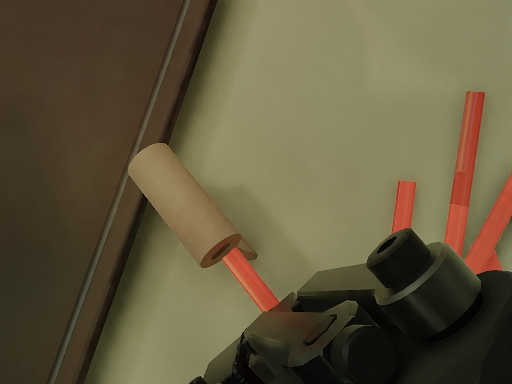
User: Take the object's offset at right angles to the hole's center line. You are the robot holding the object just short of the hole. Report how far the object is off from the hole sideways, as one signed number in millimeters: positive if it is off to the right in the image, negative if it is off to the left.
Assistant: +1.6 mm
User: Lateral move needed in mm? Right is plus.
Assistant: -1.6 mm
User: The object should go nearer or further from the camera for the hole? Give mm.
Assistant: Further, 1.9 mm.
